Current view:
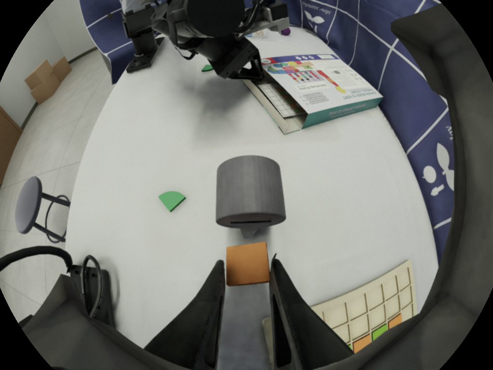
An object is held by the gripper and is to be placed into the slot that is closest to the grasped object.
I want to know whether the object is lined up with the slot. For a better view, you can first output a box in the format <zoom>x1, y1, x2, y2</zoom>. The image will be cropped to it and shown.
<zoom>200, 200, 300, 300</zoom>
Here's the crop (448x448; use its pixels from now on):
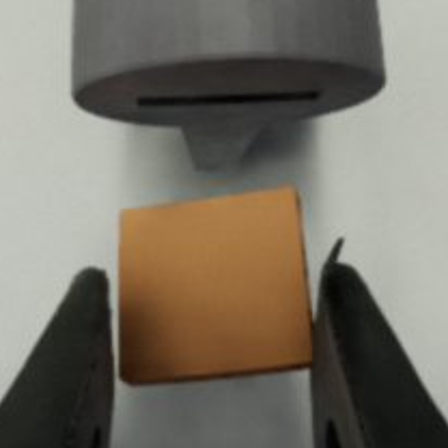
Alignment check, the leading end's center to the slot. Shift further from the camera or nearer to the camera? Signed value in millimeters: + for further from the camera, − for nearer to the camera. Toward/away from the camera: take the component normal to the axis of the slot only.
-0.1
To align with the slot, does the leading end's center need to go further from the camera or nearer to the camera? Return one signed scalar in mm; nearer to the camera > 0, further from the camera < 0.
+0.1
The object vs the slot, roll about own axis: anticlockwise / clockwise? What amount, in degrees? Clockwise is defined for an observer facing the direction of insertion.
Anticlockwise, 14 degrees
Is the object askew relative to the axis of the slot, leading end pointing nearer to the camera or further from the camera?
Further
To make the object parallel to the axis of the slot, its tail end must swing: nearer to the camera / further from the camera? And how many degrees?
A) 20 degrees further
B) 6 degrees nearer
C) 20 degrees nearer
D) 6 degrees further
A
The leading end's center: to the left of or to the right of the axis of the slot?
Left
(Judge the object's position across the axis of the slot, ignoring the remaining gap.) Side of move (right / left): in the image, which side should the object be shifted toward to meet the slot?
Right
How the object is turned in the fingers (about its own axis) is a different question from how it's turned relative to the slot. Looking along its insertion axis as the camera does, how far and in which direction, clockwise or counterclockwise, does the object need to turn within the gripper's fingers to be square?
It needs to turn 14° clockwise in the fingers.
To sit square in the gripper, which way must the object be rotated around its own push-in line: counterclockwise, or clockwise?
It must be rotated clockwise, by 14 degrees.
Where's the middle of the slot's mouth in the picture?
[229, 99]
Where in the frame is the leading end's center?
[208, 203]
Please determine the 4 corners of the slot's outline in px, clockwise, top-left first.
[135, 97], [323, 90], [317, 99], [137, 106]
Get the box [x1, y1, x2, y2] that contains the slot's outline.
[135, 90, 323, 106]
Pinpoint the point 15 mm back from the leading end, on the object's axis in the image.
[213, 301]
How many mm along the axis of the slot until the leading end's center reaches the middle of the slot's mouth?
15.3 mm
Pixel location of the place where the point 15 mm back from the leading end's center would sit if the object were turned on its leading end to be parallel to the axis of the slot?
[212, 307]
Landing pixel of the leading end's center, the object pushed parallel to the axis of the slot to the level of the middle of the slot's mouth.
[204, 100]
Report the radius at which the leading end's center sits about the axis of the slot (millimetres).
3.7 mm
